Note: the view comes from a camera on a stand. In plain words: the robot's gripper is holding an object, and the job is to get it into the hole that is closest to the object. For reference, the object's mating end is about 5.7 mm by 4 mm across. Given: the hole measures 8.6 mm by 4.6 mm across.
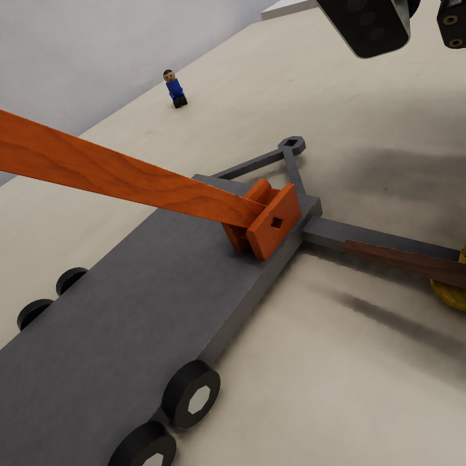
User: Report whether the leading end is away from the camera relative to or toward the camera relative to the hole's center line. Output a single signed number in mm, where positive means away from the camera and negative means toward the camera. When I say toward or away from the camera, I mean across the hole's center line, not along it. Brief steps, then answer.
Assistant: Leading end at (345, 246), hole at (277, 222)
Gap along the axis ≈ 32.0 mm
Pushed straight in, it lands at (277, 226)
Its miss has a component of 0.6 px away from the camera
Scale that way ≈ 1.14 px/mm
Offset = 0.6 / 1.14 = 0.5 mm
=> 0.5
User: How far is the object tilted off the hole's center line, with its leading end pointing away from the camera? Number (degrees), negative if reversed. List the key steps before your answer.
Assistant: If it were straight, the object would be seen about 72° from end-on
It's seen about 65° from end-on
Its rear end leans 72 - 65 = 7° toward the camera, so its leading end points away from the camera
=> 7
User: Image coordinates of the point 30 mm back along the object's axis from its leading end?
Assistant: (434, 268)
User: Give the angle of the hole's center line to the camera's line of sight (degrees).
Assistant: 59°
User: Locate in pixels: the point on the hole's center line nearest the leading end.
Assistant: (346, 242)
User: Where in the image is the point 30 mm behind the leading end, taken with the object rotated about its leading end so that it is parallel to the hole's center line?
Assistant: (435, 272)
